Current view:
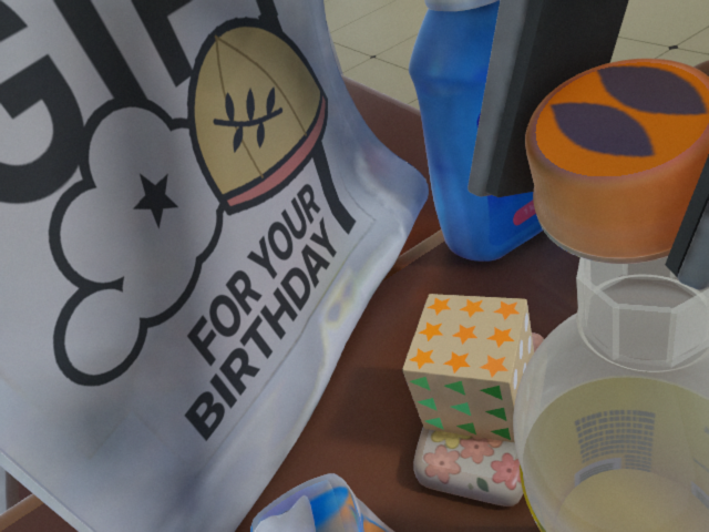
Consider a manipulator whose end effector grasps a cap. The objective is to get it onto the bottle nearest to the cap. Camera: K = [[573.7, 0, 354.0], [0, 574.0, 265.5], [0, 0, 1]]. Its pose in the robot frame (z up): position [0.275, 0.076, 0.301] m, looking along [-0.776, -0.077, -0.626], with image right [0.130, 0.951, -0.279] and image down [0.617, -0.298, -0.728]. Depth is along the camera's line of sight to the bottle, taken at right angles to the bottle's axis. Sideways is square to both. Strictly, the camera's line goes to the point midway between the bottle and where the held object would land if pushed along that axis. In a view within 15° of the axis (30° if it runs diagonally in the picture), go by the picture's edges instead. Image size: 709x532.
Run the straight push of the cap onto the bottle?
No. Tilt the cap's rear end 4 degrees right and 13 degrees away from the camera, pivoting on its leading end. Shift the cap 4.3 mm right and 1.8 mm toward the camera. Then push it straight on.
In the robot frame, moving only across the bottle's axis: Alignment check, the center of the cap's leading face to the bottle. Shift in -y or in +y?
+y
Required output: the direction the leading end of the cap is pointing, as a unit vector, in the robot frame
[-0.15, 0.17, -0.97]
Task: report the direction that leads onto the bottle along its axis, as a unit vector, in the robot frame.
[0.00, 0.00, -1.00]
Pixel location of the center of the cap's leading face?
[626, 193]
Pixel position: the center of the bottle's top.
[647, 263]
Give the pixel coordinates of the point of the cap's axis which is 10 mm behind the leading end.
[622, 157]
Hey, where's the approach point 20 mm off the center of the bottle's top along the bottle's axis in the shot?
[652, 183]
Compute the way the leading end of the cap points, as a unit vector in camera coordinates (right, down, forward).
[0.41, 0.56, 0.72]
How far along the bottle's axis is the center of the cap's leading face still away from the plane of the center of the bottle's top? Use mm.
16.6 mm
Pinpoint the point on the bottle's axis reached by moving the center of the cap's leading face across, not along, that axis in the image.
[651, 198]
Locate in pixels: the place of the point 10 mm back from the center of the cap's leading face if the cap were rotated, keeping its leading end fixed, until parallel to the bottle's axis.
[627, 149]
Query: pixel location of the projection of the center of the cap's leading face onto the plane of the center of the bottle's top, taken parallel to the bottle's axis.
[625, 256]
